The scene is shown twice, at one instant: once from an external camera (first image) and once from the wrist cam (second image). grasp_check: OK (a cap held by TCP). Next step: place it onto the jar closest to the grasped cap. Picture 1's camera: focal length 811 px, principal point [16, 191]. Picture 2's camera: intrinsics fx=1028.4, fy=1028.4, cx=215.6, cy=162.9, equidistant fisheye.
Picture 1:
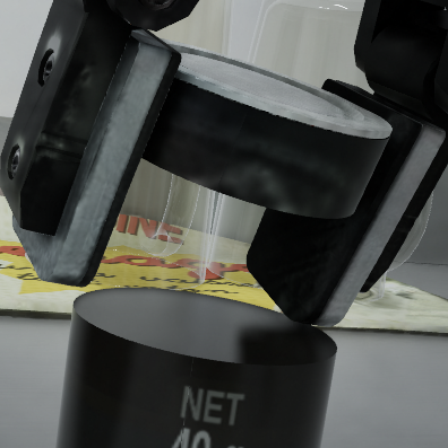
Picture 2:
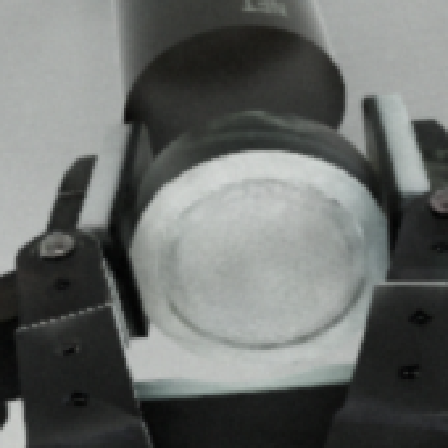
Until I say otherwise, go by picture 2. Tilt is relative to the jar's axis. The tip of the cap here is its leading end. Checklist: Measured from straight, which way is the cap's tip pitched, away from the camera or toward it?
The tip is pitched 15° away from the camera.
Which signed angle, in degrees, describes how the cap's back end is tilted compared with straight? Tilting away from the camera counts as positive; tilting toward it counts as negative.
-15°
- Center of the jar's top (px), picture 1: [200, 320]
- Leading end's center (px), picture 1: [223, 158]
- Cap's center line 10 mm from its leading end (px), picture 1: [247, 97]
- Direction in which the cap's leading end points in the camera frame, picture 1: [-0.28, 0.90, 0.33]
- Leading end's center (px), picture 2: [259, 222]
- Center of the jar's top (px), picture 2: [236, 115]
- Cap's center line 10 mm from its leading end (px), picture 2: [261, 258]
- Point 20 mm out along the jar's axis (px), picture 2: [253, 196]
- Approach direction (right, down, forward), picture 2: [-0.13, -0.70, 0.70]
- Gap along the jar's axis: 25.7 mm
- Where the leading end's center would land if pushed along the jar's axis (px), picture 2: [236, 115]
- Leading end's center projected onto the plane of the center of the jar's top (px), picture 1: [199, 320]
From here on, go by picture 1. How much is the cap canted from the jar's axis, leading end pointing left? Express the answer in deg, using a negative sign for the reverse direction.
13
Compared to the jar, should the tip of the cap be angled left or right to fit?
Right.
